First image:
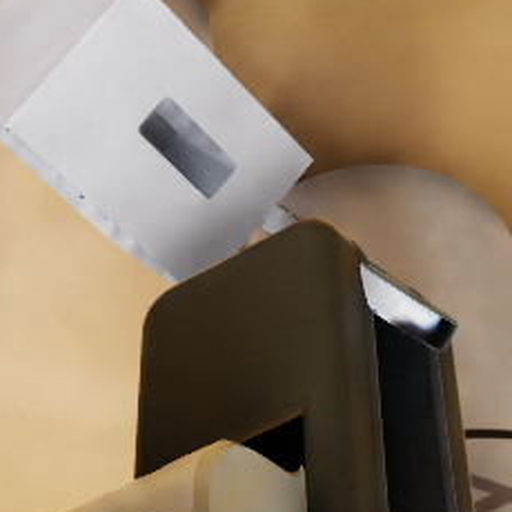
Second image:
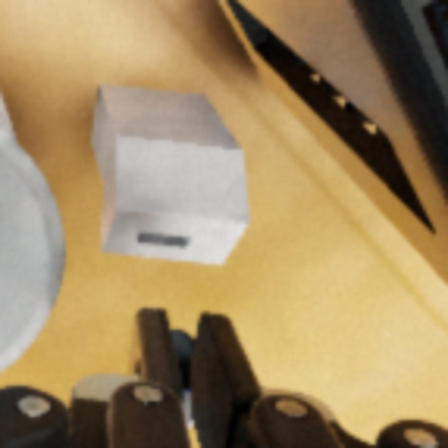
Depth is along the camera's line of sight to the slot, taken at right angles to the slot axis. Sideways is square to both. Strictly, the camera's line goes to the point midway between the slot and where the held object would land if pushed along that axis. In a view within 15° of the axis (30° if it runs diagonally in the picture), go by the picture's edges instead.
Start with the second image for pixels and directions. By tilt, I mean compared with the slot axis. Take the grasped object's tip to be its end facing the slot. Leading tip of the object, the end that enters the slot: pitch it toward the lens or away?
Toward the lens

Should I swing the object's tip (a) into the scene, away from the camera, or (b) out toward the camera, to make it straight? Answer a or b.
b

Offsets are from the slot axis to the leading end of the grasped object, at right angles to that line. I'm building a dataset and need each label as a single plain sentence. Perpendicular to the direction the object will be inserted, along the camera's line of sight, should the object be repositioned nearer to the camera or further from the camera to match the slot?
It should be repositioned further from the camera.

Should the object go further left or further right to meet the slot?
left

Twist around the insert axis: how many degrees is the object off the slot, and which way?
11.3°, counterclockwise

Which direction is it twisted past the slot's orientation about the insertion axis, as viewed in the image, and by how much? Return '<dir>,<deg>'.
counterclockwise,11.3
